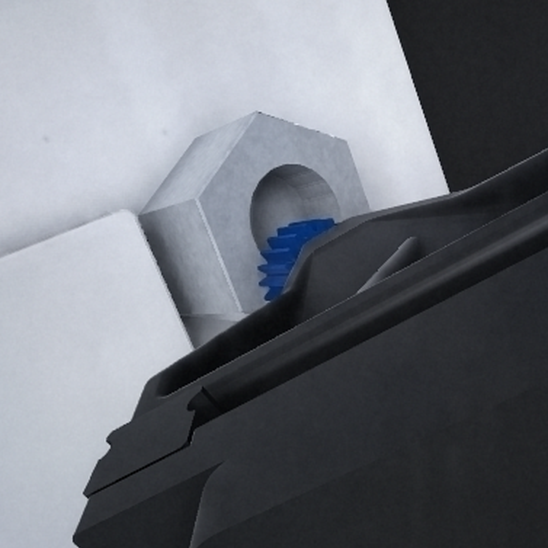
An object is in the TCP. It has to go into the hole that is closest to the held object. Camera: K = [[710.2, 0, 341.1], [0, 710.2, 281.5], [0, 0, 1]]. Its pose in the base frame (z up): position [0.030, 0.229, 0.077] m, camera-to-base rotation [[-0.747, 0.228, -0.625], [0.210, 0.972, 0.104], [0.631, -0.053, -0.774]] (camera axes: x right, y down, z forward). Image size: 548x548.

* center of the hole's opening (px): [298, 220]
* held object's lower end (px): [300, 272]
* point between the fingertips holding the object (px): [353, 263]
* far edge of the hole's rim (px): [341, 214]
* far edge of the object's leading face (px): [339, 265]
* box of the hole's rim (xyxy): [249, 164, 342, 276]
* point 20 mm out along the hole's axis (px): [355, 208]
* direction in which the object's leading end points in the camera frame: [-0.62, 0.02, 0.79]
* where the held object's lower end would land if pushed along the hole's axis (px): [295, 272]
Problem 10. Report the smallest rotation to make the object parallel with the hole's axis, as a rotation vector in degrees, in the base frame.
[2, -1, 0]
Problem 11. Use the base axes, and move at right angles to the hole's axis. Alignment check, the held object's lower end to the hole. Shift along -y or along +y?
-y
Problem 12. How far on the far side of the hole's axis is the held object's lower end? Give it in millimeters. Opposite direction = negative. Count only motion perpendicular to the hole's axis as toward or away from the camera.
-3
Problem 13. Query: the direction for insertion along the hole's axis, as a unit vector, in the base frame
[0.00, 0.00, -1.00]
